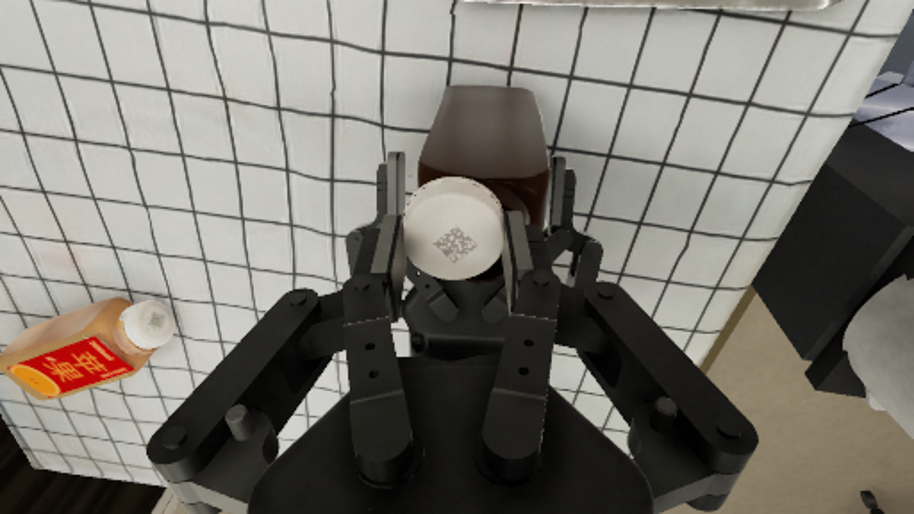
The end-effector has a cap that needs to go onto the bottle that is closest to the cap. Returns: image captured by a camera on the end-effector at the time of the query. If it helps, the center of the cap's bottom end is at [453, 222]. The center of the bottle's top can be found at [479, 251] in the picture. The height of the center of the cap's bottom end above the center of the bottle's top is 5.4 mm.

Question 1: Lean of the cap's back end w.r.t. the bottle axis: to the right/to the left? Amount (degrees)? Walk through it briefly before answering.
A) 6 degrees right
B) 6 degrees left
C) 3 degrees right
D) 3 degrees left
Leading end at [453, 222]
10 mm back along its center line: [453, 236]
If it were straight, that would be at [451, 235]
The difference has a component of 1.6 px to the right
At about 2.7 px/mm, that's 1.6 / 2.7 = 0.6 mm
Its back end leans asin(0.6 / 10) = 3° that way, so its leading end points to the left
=> C

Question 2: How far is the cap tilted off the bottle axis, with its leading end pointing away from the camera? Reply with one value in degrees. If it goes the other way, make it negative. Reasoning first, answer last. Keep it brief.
If it were straight, the cap would be seen about 31° from end-on
It's seen about 31° from end-on
Its back end leans 31 - 31 = 0°
=> 0

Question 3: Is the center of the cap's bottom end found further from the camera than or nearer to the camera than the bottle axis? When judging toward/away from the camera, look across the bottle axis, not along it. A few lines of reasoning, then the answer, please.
Leading end at [453, 222], bottle at [479, 251]
Gap along the axis ≈ 5.4 mm
Pushed straight on, it lands at [454, 215]
Its miss has a component of 34.3 px nearer to the camera
Scale that way ≈ 2.1 px/mm
Offset = 34.3 / 2.1 = 16.3 mm
=> Nearer
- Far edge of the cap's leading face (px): [450, 262]
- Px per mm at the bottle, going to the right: 2.4
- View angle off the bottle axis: 34 degrees
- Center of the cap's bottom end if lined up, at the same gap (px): [478, 259]
